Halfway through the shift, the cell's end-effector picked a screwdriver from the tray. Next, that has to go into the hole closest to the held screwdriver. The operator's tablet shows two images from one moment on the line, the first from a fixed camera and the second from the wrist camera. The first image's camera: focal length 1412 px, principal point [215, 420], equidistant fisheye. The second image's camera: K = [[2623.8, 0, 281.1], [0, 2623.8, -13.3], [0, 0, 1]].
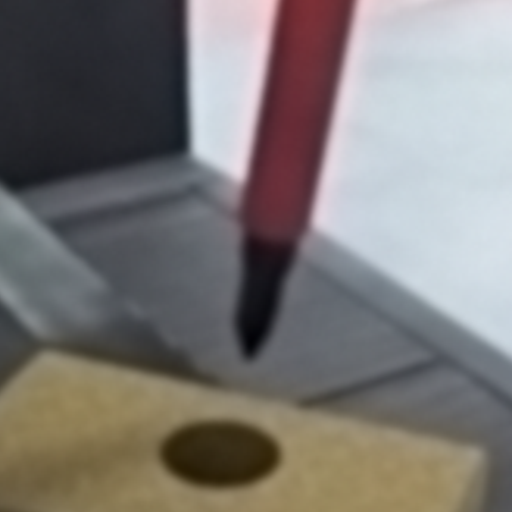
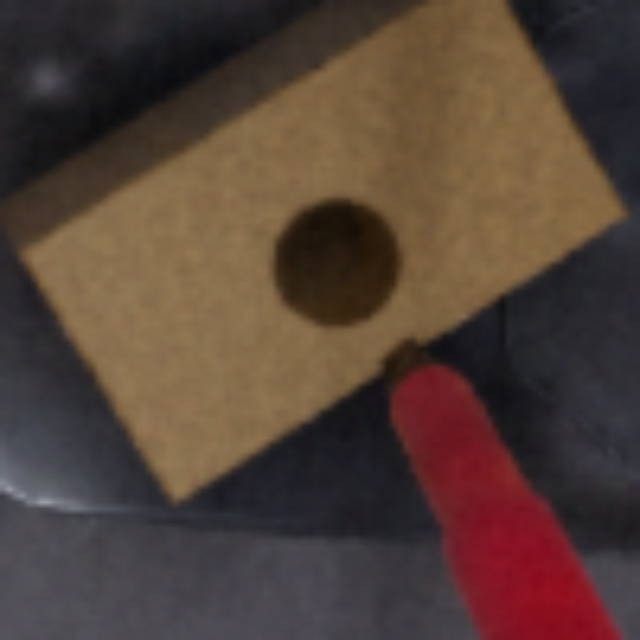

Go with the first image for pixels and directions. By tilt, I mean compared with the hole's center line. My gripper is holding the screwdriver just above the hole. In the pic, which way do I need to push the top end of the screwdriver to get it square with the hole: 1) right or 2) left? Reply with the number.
2

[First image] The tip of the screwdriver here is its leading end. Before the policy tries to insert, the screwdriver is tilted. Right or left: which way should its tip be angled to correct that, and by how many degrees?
Right, 9 degrees

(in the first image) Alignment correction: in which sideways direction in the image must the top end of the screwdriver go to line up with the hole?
Left

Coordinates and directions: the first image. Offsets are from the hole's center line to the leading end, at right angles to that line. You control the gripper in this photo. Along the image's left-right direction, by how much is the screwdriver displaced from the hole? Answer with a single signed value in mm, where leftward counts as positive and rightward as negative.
-2.8 mm

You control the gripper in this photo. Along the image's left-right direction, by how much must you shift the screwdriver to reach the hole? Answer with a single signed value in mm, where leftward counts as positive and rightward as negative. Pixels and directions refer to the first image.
+2.8 mm

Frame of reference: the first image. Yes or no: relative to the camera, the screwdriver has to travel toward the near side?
Yes

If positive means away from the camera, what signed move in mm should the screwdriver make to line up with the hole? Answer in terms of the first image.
-8.4 mm

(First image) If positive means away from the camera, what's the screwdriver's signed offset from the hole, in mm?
+8.4 mm

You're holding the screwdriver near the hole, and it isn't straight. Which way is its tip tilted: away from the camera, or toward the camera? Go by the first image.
toward
